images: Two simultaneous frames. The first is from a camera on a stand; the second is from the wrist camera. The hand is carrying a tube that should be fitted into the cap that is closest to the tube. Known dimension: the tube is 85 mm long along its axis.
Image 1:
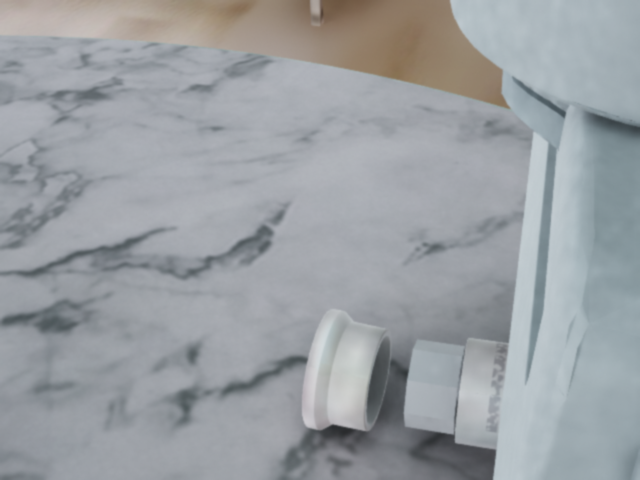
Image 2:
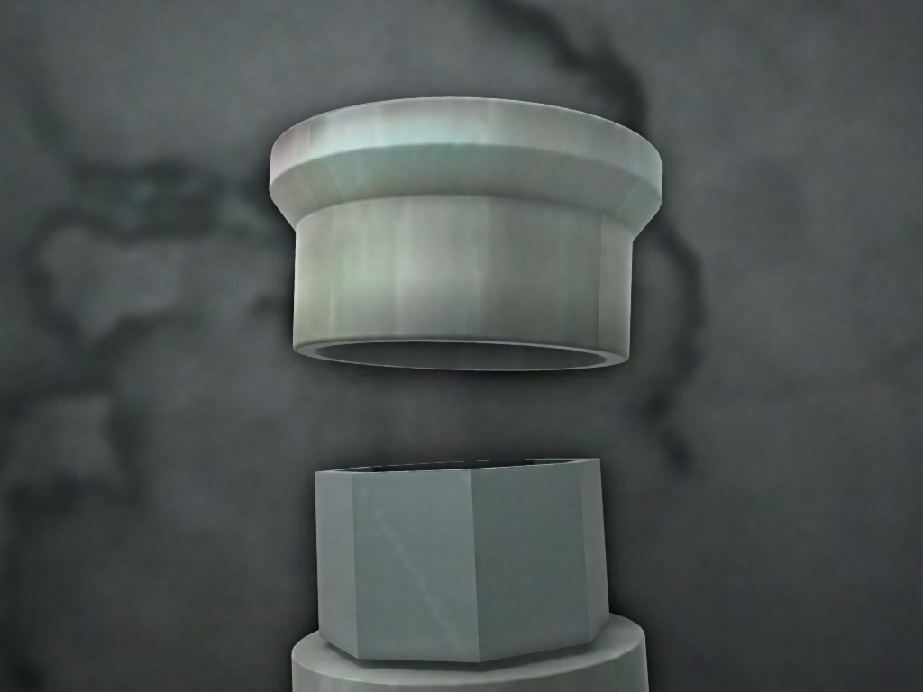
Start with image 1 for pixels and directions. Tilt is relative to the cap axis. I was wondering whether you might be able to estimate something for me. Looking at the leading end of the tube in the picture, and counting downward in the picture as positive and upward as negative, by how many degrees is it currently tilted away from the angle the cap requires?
+3°
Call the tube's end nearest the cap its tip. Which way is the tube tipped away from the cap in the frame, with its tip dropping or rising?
dropping
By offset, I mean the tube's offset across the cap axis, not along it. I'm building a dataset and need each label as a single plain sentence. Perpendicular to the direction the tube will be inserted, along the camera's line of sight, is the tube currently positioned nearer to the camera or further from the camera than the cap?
It is positioned nearer to the camera.
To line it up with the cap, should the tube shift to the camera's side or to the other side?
the other side
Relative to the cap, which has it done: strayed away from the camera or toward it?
toward
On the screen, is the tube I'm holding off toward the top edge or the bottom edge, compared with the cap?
top
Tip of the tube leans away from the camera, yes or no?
No
